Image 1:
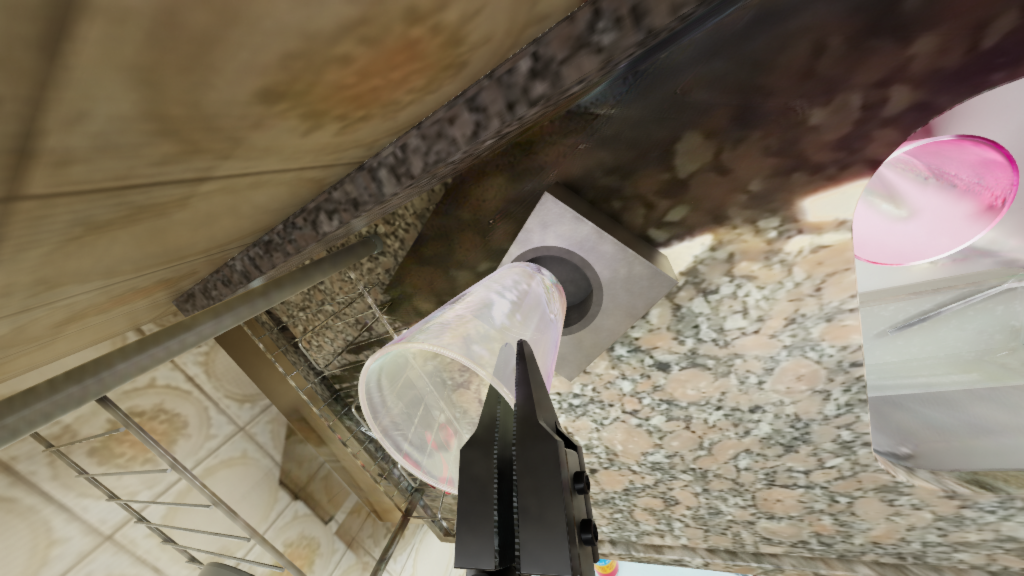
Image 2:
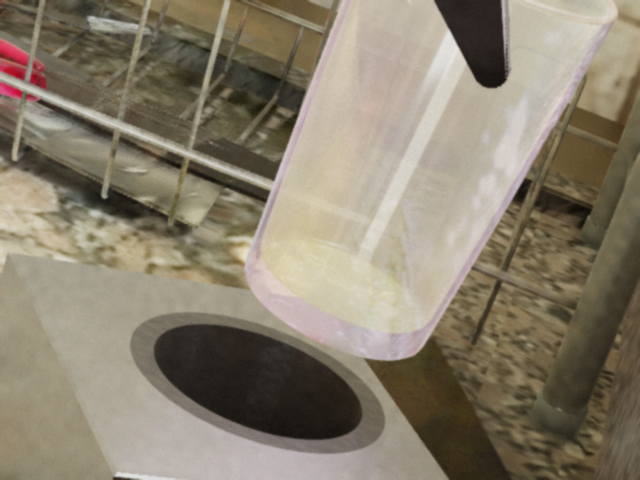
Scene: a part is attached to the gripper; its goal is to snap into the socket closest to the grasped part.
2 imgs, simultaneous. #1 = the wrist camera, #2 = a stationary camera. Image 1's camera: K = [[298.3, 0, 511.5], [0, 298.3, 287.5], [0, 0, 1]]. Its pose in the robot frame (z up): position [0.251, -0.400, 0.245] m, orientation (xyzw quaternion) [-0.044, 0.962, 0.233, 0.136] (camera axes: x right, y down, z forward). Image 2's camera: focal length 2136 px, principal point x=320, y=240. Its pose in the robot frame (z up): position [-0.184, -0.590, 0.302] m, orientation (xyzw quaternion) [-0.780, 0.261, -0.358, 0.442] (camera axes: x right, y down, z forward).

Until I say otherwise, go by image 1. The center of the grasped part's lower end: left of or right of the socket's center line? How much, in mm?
14.1 mm left

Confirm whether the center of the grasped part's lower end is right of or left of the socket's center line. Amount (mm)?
14.1 mm left

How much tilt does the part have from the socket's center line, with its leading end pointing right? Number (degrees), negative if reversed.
3.2

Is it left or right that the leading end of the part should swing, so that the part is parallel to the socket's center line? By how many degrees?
3.2° left

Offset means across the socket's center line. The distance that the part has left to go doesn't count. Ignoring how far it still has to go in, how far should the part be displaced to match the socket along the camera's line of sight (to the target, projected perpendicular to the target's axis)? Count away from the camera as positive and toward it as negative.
+2.3 mm

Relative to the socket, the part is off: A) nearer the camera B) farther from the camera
A

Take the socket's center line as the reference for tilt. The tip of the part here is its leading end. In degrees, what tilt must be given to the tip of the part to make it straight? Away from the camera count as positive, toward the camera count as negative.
-3.0°

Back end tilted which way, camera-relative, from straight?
Toward the camera.
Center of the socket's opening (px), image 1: x=550, y=294
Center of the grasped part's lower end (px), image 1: x=525, y=300
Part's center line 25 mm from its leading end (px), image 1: x=514, y=317
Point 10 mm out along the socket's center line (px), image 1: x=547, y=300
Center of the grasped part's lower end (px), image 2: x=331, y=308
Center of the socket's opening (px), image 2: x=258, y=379
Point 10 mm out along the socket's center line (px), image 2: x=270, y=349
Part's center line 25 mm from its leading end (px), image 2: x=368, y=233
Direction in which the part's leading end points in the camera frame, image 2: [-0.40, 0.85, 0.36]
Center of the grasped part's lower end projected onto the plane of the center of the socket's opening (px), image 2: x=302, y=384
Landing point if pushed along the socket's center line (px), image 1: x=534, y=284
